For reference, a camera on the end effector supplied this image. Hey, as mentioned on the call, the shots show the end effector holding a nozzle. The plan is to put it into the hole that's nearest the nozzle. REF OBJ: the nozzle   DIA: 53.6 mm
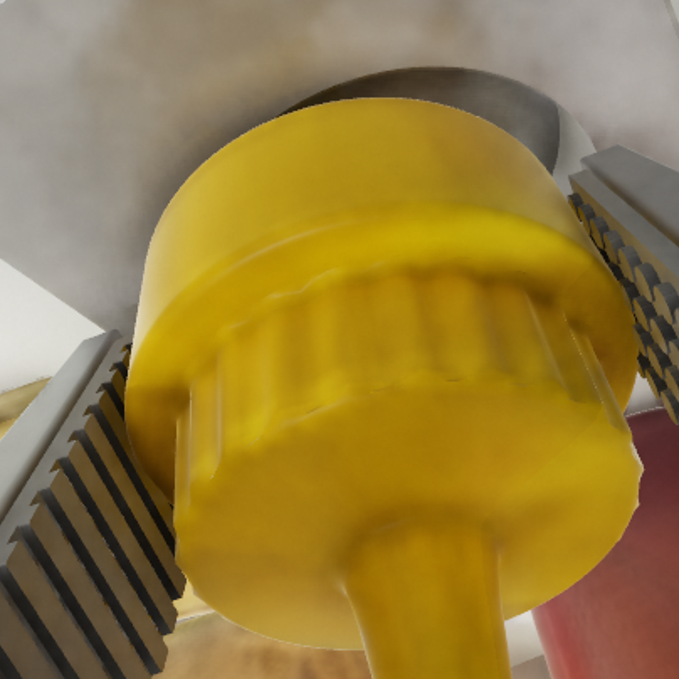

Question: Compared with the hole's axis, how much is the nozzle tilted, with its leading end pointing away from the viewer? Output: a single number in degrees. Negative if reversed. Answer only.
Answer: 4

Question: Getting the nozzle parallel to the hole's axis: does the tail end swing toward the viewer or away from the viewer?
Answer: Away

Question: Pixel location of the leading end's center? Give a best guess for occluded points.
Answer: (362, 285)

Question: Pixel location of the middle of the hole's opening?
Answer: (405, 249)

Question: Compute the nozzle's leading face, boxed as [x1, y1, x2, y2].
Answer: [145, 95, 568, 423]

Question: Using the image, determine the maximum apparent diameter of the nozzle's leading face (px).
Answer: 429 px

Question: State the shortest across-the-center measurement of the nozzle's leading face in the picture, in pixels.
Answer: 321 px

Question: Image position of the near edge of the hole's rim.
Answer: (367, 75)

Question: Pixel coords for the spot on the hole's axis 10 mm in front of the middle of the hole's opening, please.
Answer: (421, 305)

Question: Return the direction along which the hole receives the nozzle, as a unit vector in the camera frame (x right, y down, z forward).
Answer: [-0.13, -0.62, 0.77]

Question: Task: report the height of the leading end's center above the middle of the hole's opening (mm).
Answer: 5 mm

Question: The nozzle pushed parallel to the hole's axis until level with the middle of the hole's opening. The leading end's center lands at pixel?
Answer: (357, 257)
